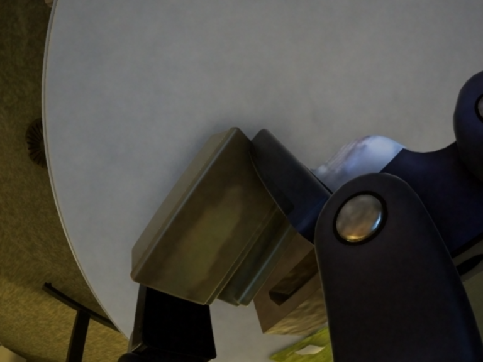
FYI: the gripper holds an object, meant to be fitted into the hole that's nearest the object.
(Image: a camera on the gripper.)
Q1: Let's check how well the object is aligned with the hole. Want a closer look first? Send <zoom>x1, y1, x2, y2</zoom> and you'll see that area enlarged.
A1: <zoom>100, 82, 380, 362</zoom>
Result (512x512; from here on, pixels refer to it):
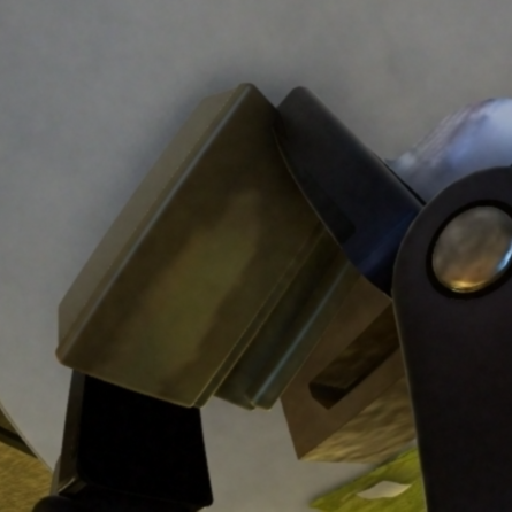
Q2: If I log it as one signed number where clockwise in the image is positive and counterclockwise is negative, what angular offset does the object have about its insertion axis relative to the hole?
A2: -26°
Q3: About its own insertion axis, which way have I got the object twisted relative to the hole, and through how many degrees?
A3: Counterclockwise, through 26 degrees.
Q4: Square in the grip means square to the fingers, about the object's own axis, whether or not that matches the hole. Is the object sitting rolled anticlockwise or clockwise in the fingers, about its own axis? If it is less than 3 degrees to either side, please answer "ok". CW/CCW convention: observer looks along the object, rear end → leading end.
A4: anticlockwise
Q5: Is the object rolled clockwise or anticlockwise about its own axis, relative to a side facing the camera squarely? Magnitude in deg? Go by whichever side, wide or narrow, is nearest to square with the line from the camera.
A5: 2 degrees clockwise
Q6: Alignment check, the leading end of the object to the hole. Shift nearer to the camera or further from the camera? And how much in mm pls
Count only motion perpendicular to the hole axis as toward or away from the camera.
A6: 0 mm
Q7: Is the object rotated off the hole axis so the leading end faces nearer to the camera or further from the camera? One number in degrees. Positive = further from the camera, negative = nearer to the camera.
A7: 1
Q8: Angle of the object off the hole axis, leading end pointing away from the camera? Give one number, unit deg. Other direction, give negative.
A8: 1
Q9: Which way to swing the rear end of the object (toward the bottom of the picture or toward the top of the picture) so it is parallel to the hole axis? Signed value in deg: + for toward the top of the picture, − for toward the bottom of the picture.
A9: -10
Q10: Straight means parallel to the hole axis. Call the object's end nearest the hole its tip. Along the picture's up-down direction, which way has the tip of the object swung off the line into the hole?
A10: Downward
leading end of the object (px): [316, 325]
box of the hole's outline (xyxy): [309, 255, 450, 405]
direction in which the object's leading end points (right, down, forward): [0.72, 0.57, 0.39]
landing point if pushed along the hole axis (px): [376, 343]
